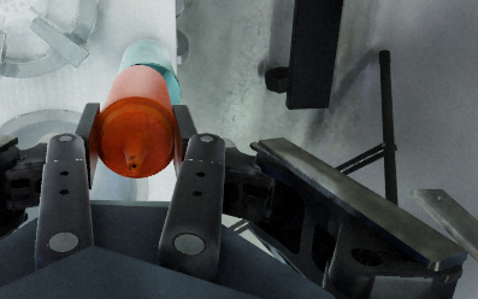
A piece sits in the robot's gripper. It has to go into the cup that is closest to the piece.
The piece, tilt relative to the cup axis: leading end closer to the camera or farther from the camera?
Farther
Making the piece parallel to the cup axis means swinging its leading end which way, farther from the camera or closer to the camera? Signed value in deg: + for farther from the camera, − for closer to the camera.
-11
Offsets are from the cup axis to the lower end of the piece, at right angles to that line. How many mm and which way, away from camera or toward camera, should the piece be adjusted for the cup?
13.9 mm away from the camera.
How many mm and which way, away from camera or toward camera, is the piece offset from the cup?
13.9 mm toward the camera.
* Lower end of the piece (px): (139, 92)
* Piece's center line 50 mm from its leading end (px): (137, 115)
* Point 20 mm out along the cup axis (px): (146, 108)
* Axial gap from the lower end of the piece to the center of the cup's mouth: 27.1 mm
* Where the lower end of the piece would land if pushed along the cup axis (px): (139, 76)
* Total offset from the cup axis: 14.6 mm
